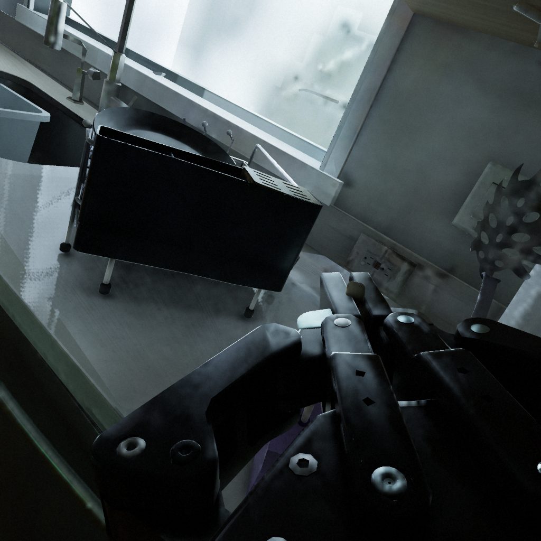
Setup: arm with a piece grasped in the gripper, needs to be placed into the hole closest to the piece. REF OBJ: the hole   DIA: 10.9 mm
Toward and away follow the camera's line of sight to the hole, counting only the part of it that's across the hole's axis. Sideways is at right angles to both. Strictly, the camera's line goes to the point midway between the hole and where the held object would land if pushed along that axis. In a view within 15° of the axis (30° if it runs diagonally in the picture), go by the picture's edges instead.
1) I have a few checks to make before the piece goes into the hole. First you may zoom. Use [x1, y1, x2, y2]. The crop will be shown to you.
[250, 370, 350, 470]
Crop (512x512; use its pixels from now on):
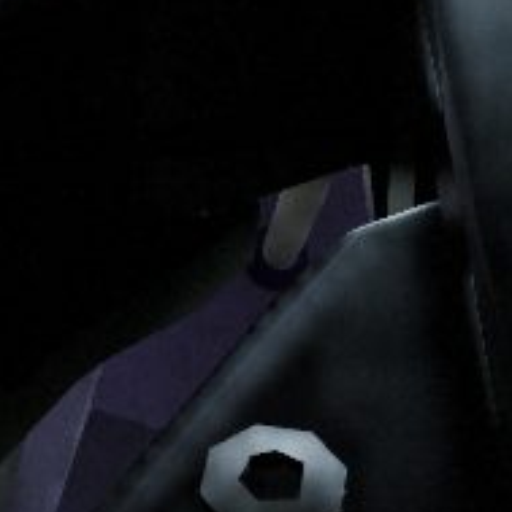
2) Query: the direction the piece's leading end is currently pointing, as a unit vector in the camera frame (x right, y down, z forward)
[-0.01, 0.50, 0.87]
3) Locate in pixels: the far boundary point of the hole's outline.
(287, 230)
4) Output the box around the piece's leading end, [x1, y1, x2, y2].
[261, 234, 297, 271]
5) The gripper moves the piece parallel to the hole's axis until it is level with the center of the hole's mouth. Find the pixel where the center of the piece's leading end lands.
(272, 270)
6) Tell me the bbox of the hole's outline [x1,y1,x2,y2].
[240, 226, 309, 292]
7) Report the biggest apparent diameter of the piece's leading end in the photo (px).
37 px
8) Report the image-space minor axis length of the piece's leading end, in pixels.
35 px
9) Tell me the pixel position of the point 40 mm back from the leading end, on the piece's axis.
(302, 195)
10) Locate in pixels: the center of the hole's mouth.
(275, 259)
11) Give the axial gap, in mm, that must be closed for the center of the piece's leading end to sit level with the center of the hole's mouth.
5.2 mm
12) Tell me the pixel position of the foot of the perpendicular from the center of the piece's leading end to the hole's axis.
(282, 241)
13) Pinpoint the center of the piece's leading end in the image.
(279, 252)
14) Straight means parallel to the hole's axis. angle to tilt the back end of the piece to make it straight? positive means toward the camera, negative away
-21°
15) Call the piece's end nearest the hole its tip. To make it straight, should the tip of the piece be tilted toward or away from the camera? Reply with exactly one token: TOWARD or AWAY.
TOWARD
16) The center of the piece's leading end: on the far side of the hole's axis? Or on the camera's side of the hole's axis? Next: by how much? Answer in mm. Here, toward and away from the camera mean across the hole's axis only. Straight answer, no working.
Camera's side, 2.0 mm
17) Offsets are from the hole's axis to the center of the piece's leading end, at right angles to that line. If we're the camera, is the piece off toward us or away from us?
toward us
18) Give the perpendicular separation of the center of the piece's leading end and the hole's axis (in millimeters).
2.0 mm
